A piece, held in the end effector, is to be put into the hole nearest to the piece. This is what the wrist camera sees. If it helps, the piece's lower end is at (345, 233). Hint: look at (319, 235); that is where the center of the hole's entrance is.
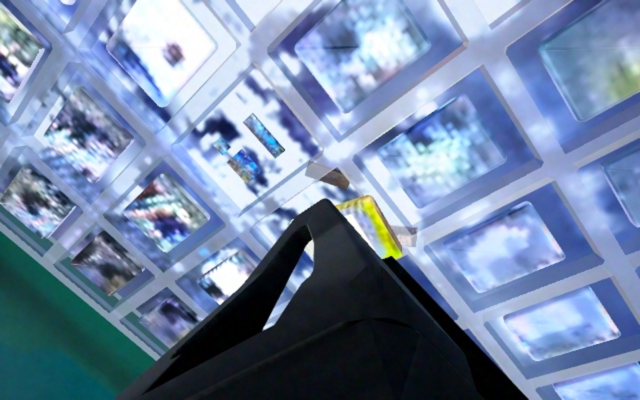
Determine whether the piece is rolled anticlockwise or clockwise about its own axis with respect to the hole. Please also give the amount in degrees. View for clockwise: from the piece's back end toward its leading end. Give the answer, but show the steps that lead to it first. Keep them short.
Across its leading end, its midline runs from (308, 243) to (388, 221)
Matched to the hole, that would run from (313, 249) to (383, 214)
So it's rolled about 11° clockwise
So: 11° clockwise
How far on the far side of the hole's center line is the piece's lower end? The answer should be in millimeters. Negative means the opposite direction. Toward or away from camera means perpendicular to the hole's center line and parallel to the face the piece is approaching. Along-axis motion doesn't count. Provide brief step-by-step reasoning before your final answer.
Leading end at (345, 233), hole at (319, 235)
Gap along the axis ≈ 5.3 mm
Pushed straight in, it lands at (347, 225)
Its miss has a component of 18.4 px nearer to the camera
Scale that way ≈ 2.22 px/mm
Offset = 18.4 / 2.22 = 8.3 mm
So: -8.3
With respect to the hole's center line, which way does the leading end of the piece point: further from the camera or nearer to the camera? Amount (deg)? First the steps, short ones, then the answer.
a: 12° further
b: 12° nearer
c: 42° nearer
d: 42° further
If it were straight, the piece would be seen about 33° from end-on
It's seen about 45° from end-on
Its back end leans 45 - 33 = 12° further from the camera, so its leading end points nearer to the camera
So: b
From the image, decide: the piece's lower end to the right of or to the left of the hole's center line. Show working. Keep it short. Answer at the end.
Leading end at (345, 233), hole at (319, 235)
Gap along the axis ≈ 5.3 mm
Pushed straight in, it lands at (347, 225)
Its miss has a component of 23.8 px to the right
Scale that way ≈ 2.67 px/mm
Offset = 23.8 / 2.67 = 8.9 mm
So: right
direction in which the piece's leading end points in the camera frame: [0.20, -0.62, 0.76]
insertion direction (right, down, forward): [0.20, -0.45, 0.87]
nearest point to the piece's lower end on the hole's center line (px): (316, 243)
